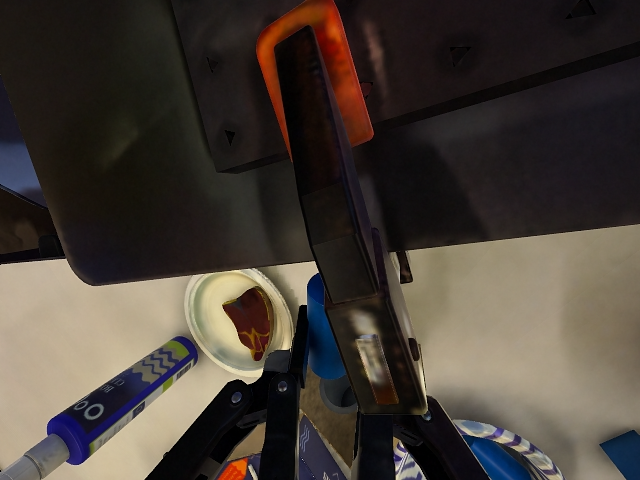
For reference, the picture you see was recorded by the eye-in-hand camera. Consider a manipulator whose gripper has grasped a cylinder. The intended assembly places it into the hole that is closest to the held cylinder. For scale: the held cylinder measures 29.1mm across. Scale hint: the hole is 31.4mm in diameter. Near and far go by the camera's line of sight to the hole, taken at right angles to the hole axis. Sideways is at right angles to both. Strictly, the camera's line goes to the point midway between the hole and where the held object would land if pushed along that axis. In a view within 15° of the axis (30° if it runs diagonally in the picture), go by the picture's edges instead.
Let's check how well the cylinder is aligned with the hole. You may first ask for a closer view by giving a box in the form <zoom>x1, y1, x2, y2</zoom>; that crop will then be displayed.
<zoom>270, 300, 390, 420</zoom>
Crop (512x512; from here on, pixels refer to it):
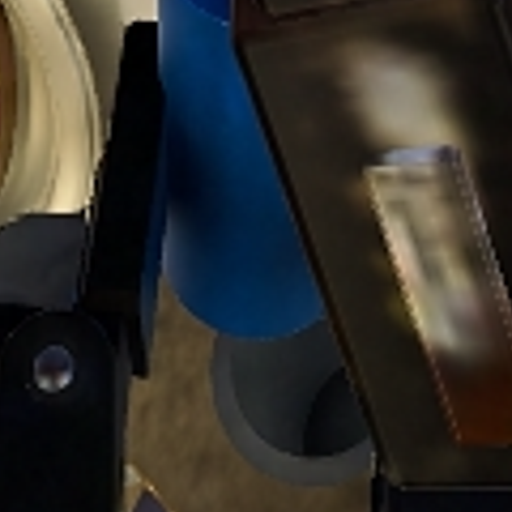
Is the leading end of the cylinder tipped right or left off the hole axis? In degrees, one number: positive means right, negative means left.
-22
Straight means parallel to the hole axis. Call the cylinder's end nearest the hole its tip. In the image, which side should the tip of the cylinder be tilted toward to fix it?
Right
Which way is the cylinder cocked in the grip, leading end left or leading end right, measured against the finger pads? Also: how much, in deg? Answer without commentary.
0°
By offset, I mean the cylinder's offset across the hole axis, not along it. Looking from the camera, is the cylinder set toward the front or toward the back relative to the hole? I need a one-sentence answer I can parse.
It is set toward the front.
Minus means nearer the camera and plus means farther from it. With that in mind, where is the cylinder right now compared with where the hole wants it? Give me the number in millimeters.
-1.2 mm
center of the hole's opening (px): (317, 351)
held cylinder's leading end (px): (254, 244)
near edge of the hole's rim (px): (374, 431)
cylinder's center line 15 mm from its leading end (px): (259, 180)
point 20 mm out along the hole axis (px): (274, 293)
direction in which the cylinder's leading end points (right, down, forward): [-0.02, 0.86, 0.52]
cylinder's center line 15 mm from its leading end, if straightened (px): (216, 191)
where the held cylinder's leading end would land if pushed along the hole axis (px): (330, 349)
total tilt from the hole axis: 24°
